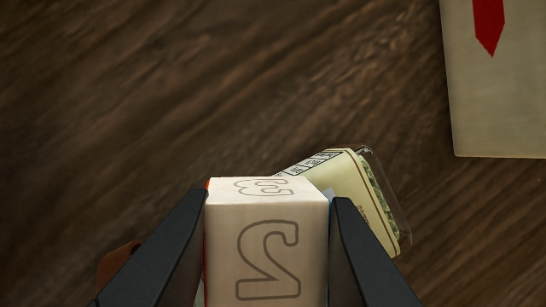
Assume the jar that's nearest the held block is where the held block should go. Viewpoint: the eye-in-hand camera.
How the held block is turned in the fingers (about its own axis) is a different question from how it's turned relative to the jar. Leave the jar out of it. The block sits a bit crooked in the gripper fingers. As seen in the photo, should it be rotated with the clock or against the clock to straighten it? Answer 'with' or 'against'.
with

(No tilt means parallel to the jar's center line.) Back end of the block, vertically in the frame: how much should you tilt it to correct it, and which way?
7°, up

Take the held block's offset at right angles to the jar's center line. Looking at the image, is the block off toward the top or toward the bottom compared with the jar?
It's off toward the top of the image.

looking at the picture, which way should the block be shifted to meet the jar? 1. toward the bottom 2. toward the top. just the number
1

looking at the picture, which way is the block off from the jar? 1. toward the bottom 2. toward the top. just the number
2

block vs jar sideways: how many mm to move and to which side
5.4 mm, right

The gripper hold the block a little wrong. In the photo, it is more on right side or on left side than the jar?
Left side

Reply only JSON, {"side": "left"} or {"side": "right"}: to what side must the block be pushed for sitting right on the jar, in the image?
{"side": "right"}
